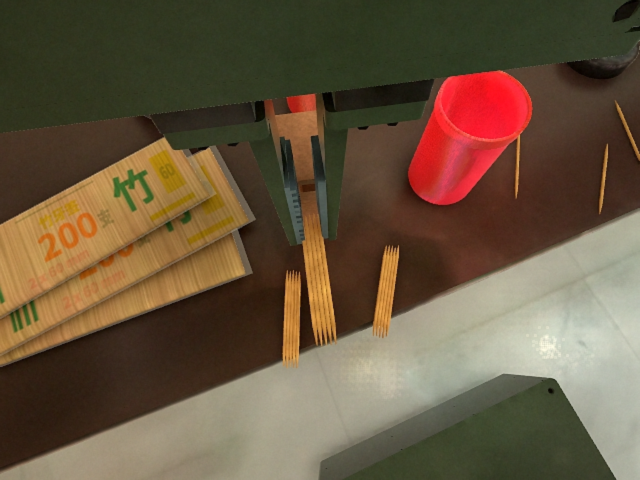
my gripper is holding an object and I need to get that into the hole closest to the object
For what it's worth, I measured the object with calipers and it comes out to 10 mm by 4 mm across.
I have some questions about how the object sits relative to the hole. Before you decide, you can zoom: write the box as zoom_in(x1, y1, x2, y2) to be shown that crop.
zoom_in(230, 160, 390, 320)
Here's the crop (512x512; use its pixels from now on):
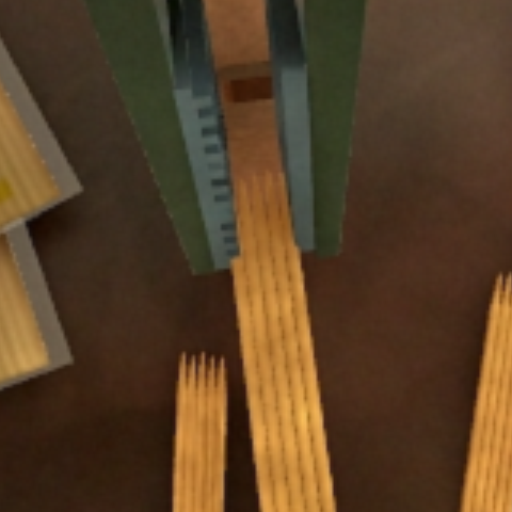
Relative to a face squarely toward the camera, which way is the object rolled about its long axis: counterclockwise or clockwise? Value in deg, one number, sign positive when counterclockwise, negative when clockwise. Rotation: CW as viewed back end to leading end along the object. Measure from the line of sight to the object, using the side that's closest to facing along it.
1
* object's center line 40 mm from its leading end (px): [288, 437]
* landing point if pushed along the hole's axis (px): [244, 93]
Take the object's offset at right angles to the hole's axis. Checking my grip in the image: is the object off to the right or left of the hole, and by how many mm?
Left, 3.7 mm
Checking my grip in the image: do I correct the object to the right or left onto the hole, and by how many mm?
Right, 3.7 mm
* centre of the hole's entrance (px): [268, 87]
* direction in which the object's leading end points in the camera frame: [-0.13, -0.94, 0.33]
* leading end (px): [254, 175]
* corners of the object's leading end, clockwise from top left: [224, 175], [282, 167], [283, 174], [226, 182]
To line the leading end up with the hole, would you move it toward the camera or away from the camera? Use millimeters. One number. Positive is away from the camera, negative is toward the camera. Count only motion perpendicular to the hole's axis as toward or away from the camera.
-0.9
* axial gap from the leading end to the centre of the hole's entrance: 13.9 mm
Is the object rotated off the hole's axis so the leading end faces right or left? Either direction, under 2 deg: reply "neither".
neither
